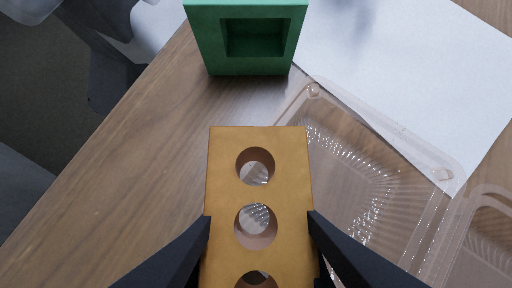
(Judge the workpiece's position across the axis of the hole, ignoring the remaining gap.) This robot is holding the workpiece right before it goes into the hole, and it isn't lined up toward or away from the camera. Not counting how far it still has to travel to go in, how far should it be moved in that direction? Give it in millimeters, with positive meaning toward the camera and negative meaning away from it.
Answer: -12.6 mm

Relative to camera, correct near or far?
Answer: Far
